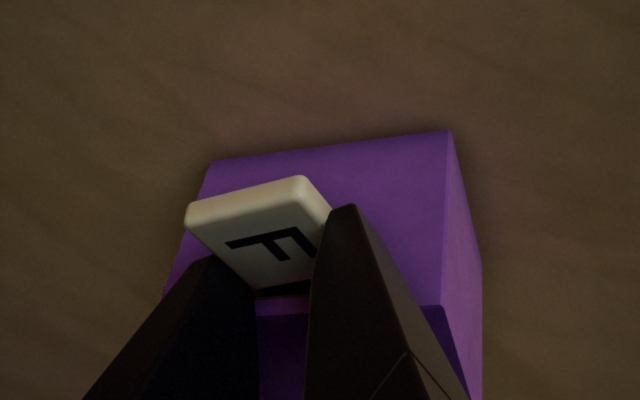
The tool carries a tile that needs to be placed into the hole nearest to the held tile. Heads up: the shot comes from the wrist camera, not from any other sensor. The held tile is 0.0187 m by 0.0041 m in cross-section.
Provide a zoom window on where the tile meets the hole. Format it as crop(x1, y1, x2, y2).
crop(190, 140, 420, 370)
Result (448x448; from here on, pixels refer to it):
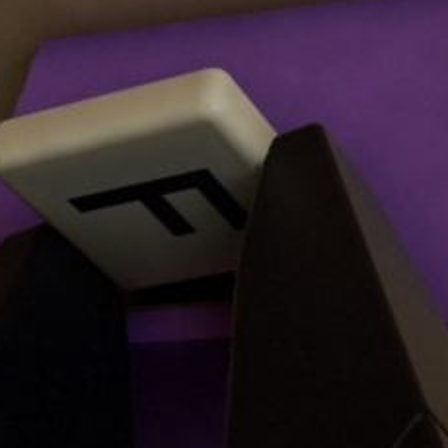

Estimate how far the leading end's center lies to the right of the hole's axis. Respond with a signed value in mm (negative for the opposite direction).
0.1

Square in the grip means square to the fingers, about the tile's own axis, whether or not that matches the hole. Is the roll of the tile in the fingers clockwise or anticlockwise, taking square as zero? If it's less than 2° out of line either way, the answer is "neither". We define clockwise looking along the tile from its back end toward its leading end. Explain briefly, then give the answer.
Across its leading end, its midline runs from (124, 274) to (342, 231)
Square in the fingers, that would run from (122, 289) to (342, 215)
So it's rolled about 9° clockwise
Final answer: clockwise

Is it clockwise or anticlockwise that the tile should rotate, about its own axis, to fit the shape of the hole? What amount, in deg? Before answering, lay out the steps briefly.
Across its leading end, its midline runs from (124, 274) to (342, 231)
Matched to the hole, that would run from (124, 274) to (342, 230)
So it's rolled about 0°
Final answer: 0°

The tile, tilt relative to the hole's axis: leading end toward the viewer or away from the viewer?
away

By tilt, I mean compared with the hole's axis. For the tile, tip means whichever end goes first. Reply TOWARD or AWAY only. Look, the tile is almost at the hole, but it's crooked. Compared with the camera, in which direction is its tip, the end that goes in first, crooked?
AWAY
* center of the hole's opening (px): (238, 274)
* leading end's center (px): (229, 253)
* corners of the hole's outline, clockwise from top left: (128, 259), (364, 240), (358, 290), (115, 307)
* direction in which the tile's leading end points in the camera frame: [0.46, 0.56, 0.69]
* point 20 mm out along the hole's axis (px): (151, 87)
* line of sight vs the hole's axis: 44°
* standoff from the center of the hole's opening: 2.9 mm
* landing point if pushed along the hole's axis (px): (241, 277)
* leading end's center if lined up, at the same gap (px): (227, 249)
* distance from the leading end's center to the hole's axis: 0.5 mm
